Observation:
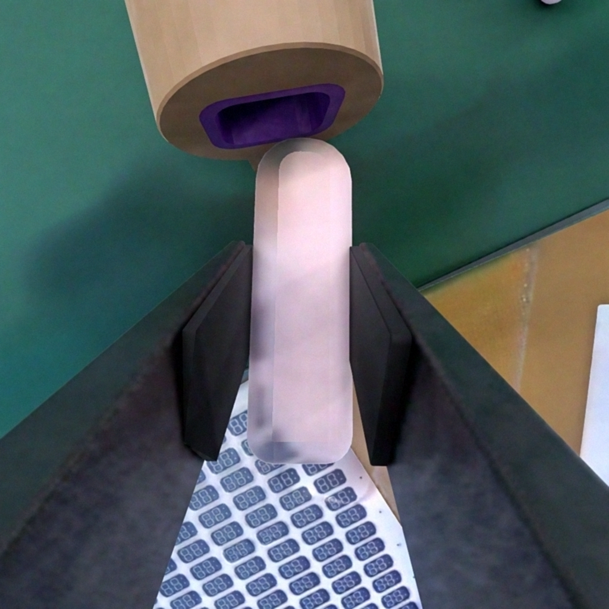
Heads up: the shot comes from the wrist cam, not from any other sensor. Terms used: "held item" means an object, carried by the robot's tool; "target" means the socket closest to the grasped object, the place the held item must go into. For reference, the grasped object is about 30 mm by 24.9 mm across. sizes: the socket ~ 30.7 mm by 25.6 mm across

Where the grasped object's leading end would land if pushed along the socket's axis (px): (300, 137)
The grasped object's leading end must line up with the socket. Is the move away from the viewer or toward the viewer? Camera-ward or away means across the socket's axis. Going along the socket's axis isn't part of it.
Toward
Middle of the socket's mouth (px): (273, 121)
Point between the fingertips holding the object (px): (301, 288)
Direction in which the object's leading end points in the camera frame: [0.02, -0.99, 0.12]
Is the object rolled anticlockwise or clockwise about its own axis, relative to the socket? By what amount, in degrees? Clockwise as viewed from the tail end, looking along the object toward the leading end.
1.7° anticlockwise
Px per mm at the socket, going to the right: 3.5
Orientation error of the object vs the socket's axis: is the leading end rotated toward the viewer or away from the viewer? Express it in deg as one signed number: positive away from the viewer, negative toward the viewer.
17.4
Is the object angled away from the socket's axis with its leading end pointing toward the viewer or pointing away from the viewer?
Away
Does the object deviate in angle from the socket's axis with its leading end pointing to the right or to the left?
Right
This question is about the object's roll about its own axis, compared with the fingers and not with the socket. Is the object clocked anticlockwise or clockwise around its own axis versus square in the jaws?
Clockwise
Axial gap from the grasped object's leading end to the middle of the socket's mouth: 5.0 mm
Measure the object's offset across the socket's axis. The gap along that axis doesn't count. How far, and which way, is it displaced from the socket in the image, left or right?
7.3 mm right
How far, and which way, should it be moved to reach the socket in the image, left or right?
7.3 mm left
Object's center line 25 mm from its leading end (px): (302, 224)
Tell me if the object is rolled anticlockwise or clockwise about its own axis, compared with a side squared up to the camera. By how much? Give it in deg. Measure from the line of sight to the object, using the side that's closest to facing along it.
1.8° clockwise
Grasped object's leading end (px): (303, 153)
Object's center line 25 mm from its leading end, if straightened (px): (317, 228)
